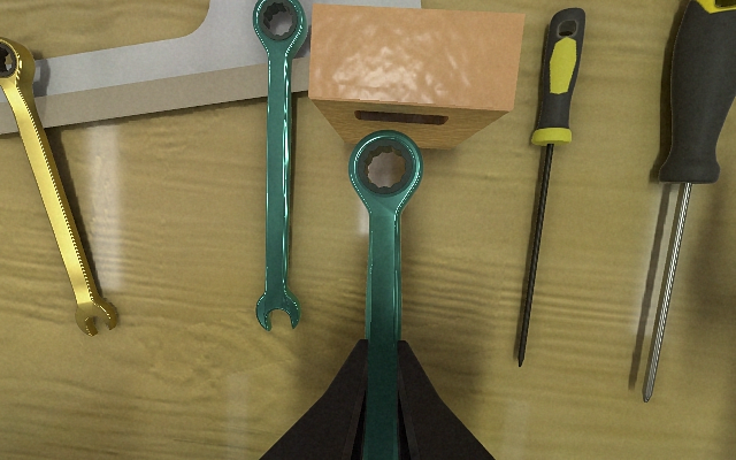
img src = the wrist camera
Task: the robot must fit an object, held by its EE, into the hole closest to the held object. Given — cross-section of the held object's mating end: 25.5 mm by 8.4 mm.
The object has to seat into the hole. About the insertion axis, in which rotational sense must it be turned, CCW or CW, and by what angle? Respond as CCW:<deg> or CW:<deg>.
CW:7
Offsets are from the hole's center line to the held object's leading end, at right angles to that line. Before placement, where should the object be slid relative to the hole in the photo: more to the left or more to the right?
It should be slid more to the right.
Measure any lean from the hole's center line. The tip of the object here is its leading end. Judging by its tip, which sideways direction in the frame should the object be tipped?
Right
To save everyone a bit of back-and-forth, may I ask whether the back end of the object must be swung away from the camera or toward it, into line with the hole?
Away
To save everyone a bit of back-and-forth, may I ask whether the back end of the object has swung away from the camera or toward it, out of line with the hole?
Toward
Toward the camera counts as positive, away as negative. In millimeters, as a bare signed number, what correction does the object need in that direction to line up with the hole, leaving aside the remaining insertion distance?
3
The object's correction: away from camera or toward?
Toward the camera.
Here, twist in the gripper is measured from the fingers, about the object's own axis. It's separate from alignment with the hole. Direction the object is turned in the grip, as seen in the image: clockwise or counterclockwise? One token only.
counterclockwise
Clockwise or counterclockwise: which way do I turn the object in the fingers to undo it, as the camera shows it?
clockwise
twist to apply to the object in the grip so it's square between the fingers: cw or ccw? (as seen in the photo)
cw
